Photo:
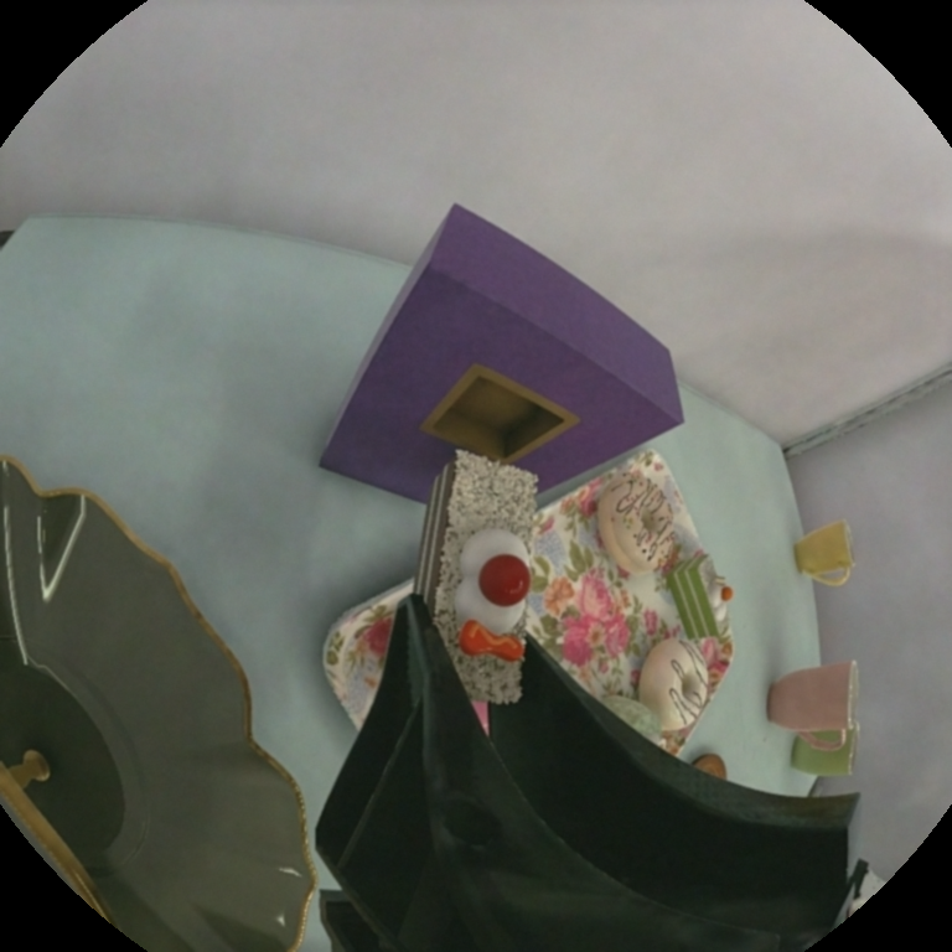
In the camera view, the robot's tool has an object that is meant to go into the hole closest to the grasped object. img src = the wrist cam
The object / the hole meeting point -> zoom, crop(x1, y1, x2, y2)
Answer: crop(210, 260, 660, 710)
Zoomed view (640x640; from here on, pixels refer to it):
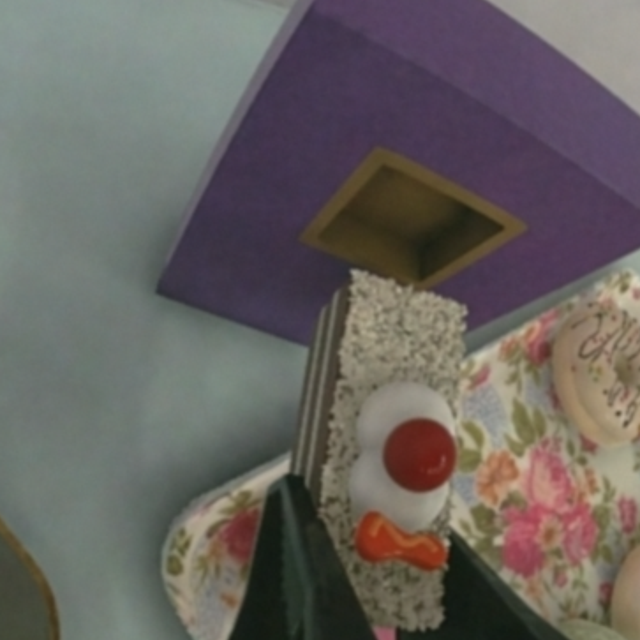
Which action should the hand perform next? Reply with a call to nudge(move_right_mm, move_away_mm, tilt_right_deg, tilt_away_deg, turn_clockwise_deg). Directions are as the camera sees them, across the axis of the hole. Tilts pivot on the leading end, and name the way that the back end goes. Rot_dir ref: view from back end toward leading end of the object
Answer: nudge(2.3, -13.9, -2, 1, 7)
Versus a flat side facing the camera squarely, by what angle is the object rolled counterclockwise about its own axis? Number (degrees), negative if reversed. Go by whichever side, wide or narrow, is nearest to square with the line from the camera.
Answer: -21
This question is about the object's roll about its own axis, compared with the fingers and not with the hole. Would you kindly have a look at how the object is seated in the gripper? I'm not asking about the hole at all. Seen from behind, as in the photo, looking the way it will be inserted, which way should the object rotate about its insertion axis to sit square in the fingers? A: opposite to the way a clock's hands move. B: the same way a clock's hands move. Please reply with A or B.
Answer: B
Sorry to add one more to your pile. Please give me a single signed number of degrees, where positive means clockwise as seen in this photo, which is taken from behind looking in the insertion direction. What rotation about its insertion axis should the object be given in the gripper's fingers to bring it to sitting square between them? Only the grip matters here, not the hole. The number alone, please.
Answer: 7
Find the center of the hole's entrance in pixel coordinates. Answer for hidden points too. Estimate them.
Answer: (405, 231)
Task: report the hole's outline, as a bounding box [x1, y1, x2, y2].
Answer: [311, 162, 508, 283]
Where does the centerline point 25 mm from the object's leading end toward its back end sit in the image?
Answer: (374, 408)
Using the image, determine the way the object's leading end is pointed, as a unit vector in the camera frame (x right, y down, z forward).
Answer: [0.10, -0.88, 0.46]
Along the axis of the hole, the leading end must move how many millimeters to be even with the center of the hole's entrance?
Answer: 14.0 mm
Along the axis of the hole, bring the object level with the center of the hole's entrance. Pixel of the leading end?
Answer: (391, 260)
